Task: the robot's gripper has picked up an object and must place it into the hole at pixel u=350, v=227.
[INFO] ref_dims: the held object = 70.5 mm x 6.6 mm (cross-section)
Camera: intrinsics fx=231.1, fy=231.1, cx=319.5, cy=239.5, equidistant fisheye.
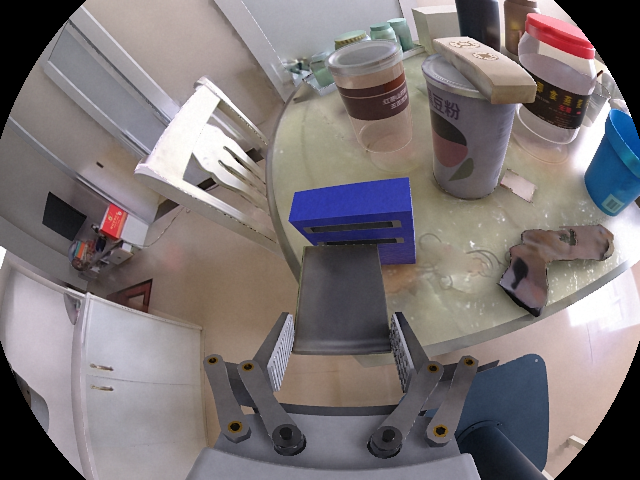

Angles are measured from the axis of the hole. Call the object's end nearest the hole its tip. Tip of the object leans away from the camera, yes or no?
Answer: Yes

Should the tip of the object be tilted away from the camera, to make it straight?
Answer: No

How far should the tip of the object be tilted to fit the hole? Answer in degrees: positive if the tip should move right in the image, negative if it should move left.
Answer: +6°

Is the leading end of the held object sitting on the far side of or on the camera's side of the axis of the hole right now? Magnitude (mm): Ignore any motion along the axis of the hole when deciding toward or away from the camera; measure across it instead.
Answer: far side, 25.4 mm

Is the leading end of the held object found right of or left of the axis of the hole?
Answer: left

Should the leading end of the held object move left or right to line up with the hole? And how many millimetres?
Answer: right, 7.2 mm

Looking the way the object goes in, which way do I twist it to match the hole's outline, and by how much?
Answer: Counterclockwise, 16°

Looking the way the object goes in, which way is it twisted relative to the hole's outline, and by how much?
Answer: Clockwise, 16°

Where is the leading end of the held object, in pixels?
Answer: (340, 246)

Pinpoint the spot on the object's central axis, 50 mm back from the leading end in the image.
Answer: (341, 291)

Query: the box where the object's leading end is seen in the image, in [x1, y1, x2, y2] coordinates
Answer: [303, 243, 377, 249]

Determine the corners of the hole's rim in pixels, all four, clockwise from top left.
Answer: (309, 227), (391, 221), (393, 227), (313, 232)

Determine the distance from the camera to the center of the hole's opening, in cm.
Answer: 20.2 cm

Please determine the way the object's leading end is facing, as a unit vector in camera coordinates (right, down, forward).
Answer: [0.04, -0.71, 0.70]

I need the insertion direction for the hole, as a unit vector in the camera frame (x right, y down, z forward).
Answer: [0.13, -0.91, 0.40]

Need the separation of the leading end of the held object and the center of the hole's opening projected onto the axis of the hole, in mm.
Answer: 8.3 mm

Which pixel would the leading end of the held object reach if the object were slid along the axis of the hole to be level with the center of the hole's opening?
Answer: (341, 238)
